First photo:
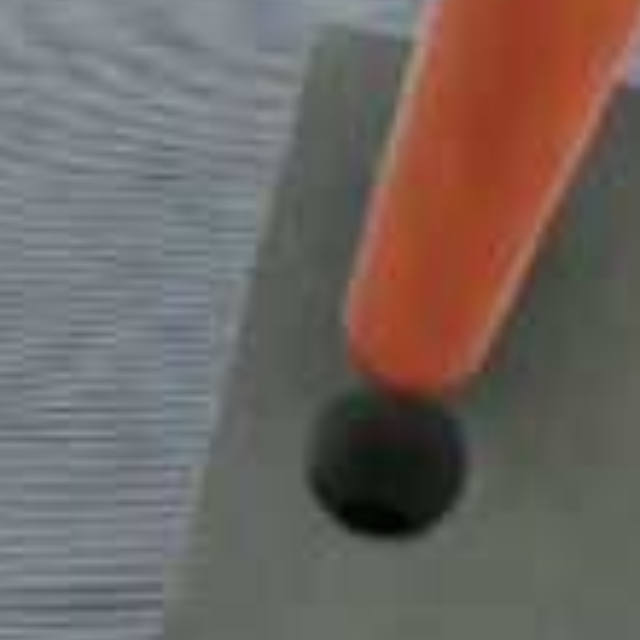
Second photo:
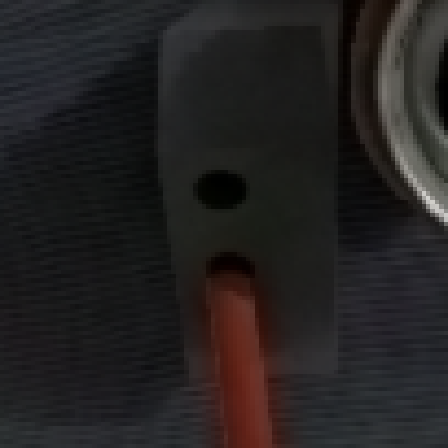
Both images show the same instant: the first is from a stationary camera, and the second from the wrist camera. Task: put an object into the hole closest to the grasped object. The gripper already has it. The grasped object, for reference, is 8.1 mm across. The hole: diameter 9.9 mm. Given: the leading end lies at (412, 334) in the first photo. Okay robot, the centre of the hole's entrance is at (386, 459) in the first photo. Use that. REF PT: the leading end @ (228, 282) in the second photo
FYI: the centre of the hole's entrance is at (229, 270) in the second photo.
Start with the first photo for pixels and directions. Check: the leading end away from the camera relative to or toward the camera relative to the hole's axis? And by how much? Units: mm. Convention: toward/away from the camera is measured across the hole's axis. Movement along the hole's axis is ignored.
4.4 mm away
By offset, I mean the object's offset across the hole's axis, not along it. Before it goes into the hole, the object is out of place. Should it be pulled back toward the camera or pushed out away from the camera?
Pulled back
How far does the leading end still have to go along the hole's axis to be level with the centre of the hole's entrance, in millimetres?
7.9 mm
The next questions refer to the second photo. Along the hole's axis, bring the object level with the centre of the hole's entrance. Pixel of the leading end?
(227, 255)
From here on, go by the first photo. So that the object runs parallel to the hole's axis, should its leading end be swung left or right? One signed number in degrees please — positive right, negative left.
5
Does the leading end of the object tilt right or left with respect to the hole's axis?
Left
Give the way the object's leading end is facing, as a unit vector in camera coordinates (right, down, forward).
[-0.13, 0.37, 0.92]
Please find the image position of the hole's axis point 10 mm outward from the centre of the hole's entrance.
(399, 388)
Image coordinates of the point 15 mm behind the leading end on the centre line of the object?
(466, 189)
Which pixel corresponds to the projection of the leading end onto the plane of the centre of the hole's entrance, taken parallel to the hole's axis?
(400, 394)
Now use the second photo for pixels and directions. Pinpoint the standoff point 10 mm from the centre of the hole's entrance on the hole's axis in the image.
(229, 305)
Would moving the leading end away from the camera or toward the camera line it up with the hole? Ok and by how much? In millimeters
4.4 mm away
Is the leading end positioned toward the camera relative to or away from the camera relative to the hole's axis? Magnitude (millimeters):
4.4 mm toward
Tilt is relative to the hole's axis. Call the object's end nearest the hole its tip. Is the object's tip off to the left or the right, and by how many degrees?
The left, 5°
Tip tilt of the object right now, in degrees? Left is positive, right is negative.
+5°
